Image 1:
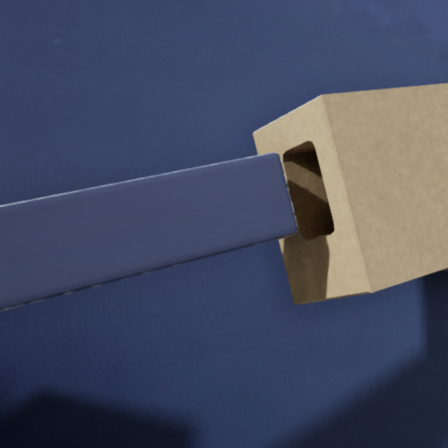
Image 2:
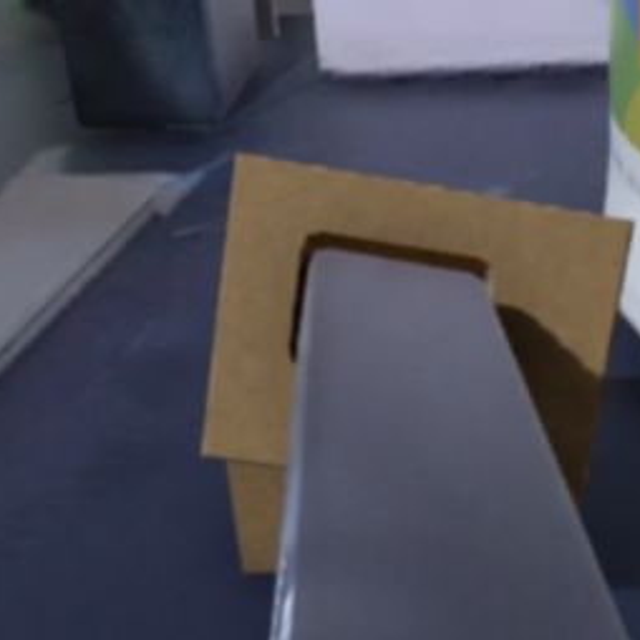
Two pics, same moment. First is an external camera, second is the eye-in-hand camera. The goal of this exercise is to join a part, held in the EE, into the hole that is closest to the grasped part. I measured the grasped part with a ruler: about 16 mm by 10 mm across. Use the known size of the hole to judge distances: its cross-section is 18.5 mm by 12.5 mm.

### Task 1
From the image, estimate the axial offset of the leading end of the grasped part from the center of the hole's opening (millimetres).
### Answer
5.2

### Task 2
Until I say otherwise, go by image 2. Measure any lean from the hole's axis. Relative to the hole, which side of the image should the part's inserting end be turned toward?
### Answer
Left

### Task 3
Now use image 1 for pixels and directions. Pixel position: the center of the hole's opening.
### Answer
(307, 191)

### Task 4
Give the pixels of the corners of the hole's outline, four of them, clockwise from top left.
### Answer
(281, 153), (312, 138), (336, 232), (302, 242)

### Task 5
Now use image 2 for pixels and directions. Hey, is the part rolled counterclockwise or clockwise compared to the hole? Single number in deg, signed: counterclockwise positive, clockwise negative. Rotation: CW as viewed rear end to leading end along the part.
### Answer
-1

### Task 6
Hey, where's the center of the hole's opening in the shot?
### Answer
(391, 314)

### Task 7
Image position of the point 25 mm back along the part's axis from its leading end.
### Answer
(400, 388)

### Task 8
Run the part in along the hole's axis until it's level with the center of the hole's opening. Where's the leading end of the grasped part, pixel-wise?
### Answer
(387, 316)

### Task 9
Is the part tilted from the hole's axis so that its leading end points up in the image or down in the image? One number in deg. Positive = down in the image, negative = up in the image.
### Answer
-13

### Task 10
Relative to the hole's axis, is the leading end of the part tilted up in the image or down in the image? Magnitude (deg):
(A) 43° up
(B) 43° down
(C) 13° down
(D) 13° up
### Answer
D

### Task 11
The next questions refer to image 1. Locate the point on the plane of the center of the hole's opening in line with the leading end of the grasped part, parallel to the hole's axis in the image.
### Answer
(306, 190)

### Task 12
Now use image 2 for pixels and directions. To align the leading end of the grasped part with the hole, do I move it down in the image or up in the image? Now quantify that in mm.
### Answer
0.2 mm up

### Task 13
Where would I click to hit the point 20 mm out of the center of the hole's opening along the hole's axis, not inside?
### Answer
(405, 309)

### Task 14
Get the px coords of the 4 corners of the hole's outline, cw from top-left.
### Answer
(303, 228), (498, 261), (475, 397), (285, 366)

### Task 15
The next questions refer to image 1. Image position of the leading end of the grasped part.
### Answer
(283, 194)

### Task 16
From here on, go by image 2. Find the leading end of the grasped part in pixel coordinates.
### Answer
(390, 315)

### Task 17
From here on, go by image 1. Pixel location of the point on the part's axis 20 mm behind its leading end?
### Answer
(174, 219)

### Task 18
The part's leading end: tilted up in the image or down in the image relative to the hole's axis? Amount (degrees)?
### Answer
2° up

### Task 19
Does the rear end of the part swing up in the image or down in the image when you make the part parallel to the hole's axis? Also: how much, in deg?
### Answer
2° up
